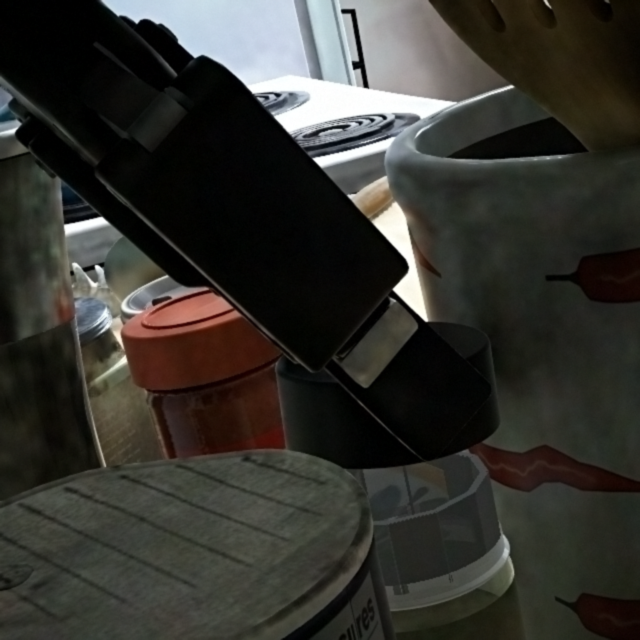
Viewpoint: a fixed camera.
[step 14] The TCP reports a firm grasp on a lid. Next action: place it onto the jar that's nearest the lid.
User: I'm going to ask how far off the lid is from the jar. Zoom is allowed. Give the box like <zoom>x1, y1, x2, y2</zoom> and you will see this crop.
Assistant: <zoom>240, 270, 610, 640</zoom>
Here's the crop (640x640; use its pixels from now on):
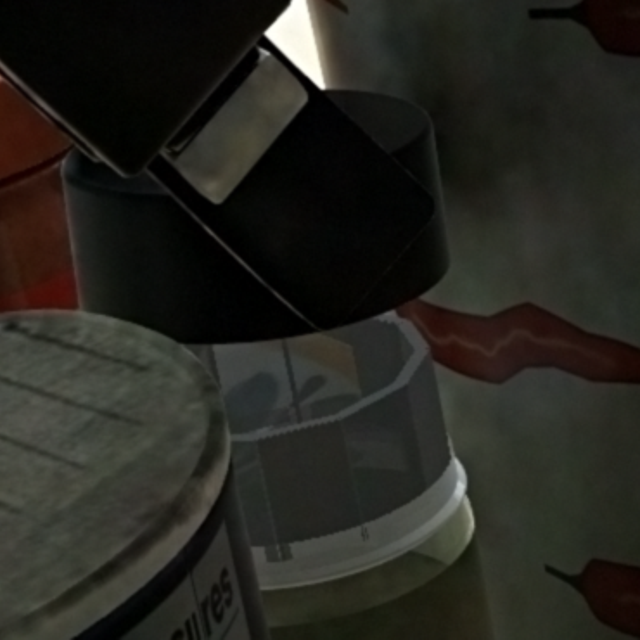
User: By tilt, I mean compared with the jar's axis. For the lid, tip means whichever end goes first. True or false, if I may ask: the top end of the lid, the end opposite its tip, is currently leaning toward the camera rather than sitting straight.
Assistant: False
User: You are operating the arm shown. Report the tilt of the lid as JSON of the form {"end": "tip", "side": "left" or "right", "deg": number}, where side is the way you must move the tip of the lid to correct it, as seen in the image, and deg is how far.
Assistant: {"end": "tip", "side": "right", "deg": 3.8}
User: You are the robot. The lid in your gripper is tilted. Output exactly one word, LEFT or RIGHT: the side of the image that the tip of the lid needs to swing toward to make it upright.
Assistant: RIGHT
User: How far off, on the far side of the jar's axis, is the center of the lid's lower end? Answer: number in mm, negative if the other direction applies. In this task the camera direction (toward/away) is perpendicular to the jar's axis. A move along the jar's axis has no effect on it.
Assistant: 1.4
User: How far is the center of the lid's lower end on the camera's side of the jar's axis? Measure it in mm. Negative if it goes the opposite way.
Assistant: -1.4
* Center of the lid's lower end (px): (264, 279)
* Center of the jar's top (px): (267, 369)
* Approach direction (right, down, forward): [0.21, 0.94, 0.27]
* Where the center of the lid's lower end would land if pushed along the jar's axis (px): (281, 361)
